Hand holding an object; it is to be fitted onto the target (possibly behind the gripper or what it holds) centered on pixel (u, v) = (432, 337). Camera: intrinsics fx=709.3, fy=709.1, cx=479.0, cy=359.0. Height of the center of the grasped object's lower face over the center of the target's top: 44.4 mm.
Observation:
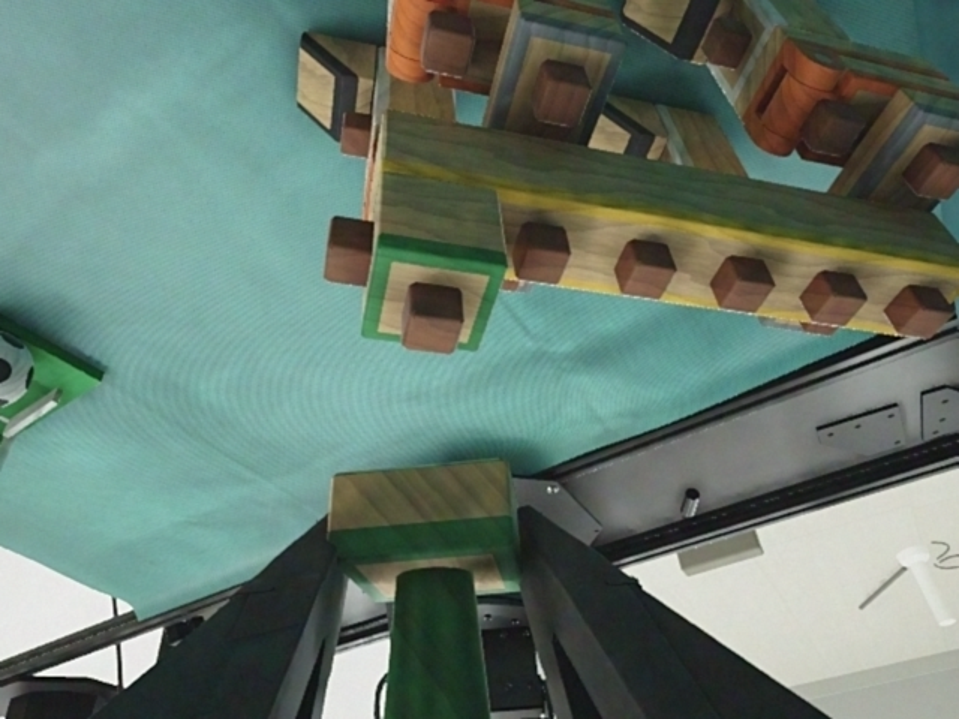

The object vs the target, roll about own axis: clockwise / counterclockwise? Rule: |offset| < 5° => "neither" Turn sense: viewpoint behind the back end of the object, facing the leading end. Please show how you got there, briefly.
Across its leading end, its midline runs from (353, 501) to (515, 487)
Matched to the target, that would run from (351, 490) to (511, 498)
So it's rolled about 21° counterclockwise
=> counterclockwise
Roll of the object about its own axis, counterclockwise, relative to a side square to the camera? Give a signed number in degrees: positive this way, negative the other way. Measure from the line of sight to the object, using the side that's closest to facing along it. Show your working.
Across its leading end, its midline runs from (353, 501) to (515, 487)
Square to the camera, that would run from (351, 497) to (515, 492)
So it's rolled about 10° counterclockwise
=> 10
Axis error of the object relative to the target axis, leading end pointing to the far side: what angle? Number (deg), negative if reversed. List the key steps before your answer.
If it were straight, the object would be seen about 58° from end-on
It's seen about 69° from end-on
Its back end leans 69 - 58 = 11° to the far side, so its leading end points to the near side
=> -11
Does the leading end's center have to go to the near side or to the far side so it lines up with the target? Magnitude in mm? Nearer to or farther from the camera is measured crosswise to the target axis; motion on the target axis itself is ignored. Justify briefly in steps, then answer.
Leading end at (433, 494), target at (432, 337)
Gap along the axis ≈ 44.4 mm
Pushed straight on, it lands at (429, 331)
Its miss has a component of 6.2 px to the near side
Scale that way ≈ 2.97 px/mm
Offset = 6.2 / 2.97 = 2.1 mm
=> 2.1 mm to the far side
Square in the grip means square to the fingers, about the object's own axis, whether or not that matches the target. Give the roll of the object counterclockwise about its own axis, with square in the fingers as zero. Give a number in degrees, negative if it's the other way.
13
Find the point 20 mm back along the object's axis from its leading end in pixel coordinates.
(435, 601)
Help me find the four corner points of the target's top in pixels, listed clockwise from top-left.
(410, 314), (464, 321), (453, 358), (401, 352)
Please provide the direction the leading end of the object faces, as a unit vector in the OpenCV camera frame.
[-0.05, -0.85, 0.52]
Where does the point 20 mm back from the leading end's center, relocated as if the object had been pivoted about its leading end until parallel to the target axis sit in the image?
(436, 594)
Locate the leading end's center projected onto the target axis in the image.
(437, 500)
